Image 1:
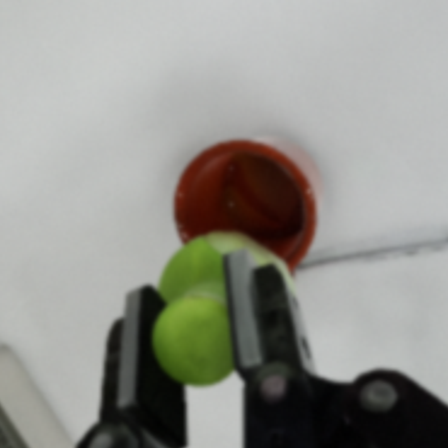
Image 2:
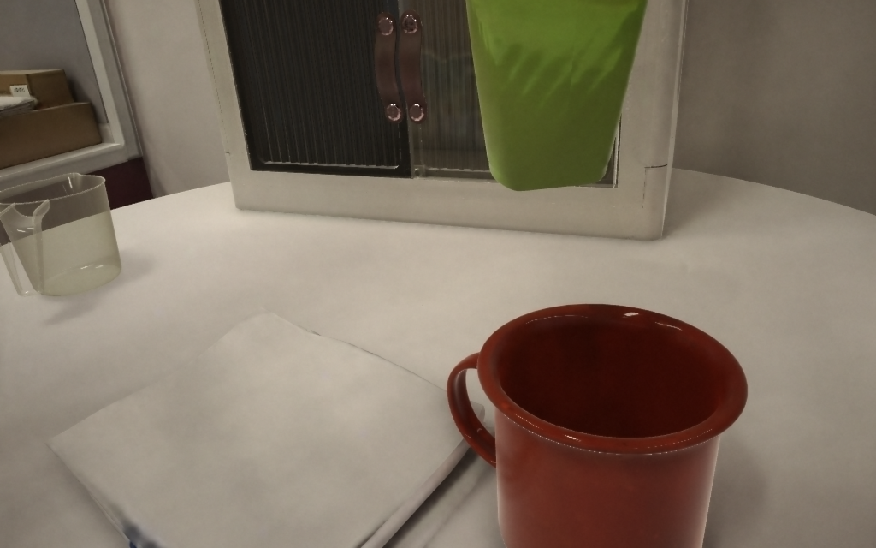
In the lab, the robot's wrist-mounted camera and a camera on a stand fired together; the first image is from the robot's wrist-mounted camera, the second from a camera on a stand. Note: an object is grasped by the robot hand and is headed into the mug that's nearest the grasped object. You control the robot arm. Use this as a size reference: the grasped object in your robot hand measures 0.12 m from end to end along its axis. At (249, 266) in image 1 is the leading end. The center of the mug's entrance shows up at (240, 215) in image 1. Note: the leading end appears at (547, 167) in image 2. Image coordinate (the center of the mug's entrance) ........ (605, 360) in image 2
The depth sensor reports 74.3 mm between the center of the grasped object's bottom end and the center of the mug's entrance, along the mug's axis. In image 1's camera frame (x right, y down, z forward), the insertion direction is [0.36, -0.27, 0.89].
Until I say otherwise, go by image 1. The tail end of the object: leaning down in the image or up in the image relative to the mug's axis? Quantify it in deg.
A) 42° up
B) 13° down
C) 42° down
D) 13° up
D

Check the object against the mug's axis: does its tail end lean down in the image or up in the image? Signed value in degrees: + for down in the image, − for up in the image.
-13

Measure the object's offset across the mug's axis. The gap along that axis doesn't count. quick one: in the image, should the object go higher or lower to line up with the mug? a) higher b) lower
a

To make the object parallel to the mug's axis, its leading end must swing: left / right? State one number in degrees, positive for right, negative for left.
9
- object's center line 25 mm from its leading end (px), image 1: (243, 275)
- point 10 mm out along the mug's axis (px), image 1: (235, 219)
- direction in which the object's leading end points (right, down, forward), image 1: [0.21, -0.07, 0.98]
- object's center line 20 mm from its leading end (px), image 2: (550, 101)
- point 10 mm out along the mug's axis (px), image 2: (607, 335)
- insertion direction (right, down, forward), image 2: [0.06, 0.91, 0.41]
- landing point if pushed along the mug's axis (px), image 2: (544, 383)
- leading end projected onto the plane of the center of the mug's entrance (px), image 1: (283, 224)

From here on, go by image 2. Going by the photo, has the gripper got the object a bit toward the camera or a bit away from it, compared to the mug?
A bit toward the camera, 17.6 mm.
